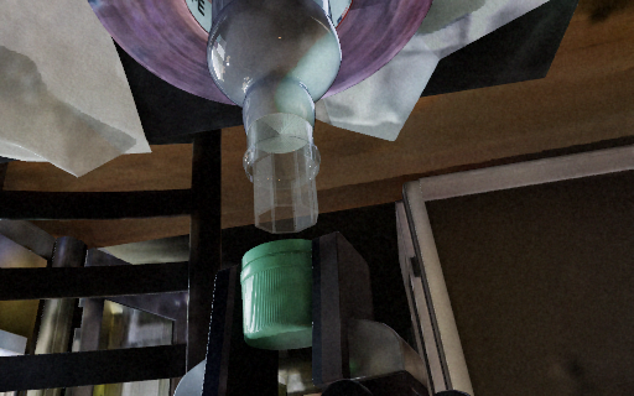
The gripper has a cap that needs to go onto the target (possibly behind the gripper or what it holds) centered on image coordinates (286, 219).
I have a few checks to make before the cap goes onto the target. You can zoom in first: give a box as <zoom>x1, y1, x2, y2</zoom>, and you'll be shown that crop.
<zoom>180, 120, 400, 340</zoom>
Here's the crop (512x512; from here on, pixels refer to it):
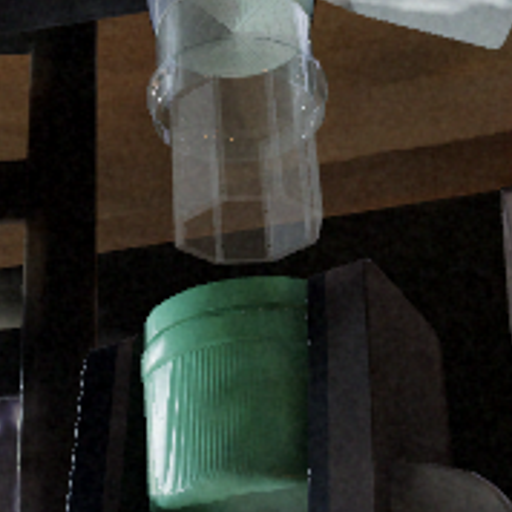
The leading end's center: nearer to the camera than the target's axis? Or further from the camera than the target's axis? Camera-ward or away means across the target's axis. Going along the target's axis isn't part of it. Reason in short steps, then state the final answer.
Leading end at (249, 319), target at (248, 231)
Gap along the axis ≈ 14.5 mm
Pushed straight on, it lands at (242, 214)
Its miss has a component of 17.3 px nearer to the camera
Scale that way ≈ 3.62 px/mm
Offset = 17.3 / 3.62 = 4.8 mm
=> Nearer
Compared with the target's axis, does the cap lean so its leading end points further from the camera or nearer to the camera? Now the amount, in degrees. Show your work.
Leading end at (249, 319)
20 mm back along its center line: (262, 486)
If it were straight, that would be at (260, 486)
The difference has a component of 0.0 px nearer to the camera
At about 2.28 px/mm, that's 0.0 / 2.28 = 0.0 mm
Its back end leans asin(0.0 / 20) = 0° that way
=> 0 degrees
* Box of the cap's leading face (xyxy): [145, 275, 351, 357]
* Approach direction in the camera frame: [-0.10, -0.86, 0.50]
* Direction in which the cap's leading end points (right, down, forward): [-0.11, -0.86, 0.50]
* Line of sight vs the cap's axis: 67 degrees
